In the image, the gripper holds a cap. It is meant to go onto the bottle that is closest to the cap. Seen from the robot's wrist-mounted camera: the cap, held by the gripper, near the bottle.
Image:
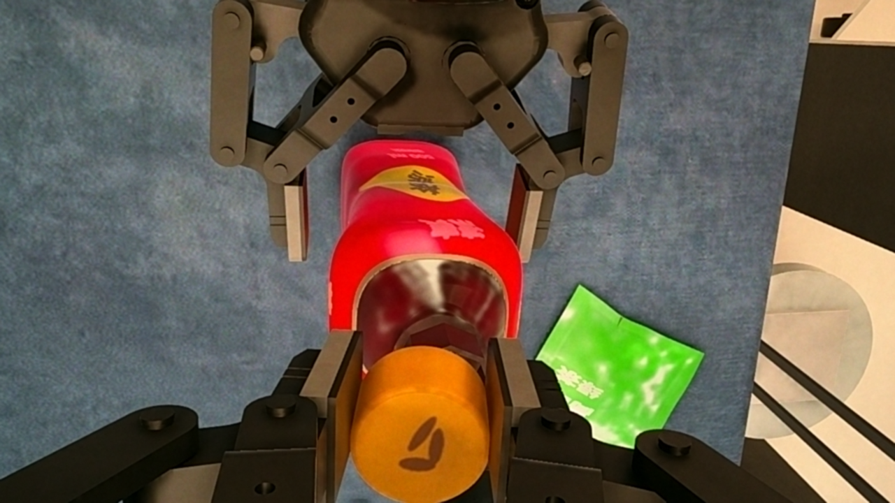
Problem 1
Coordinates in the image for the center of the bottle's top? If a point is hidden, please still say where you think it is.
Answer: (447, 390)

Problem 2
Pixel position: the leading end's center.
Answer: (422, 403)

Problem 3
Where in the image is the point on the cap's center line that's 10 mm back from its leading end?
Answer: (421, 427)

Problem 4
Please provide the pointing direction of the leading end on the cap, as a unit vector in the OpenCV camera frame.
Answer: [-0.01, -0.34, 0.94]

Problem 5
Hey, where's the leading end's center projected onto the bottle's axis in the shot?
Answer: (454, 417)

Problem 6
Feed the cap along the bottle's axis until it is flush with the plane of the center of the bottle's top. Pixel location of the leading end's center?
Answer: (417, 376)

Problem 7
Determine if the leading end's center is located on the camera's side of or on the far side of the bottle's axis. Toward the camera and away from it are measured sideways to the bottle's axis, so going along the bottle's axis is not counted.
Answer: Camera's side

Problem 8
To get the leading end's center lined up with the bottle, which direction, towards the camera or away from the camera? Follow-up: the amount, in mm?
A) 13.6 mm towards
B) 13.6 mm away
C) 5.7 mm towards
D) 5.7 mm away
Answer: D

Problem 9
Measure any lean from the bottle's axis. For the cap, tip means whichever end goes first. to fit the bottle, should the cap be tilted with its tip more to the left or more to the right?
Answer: left

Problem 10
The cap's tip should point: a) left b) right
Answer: a
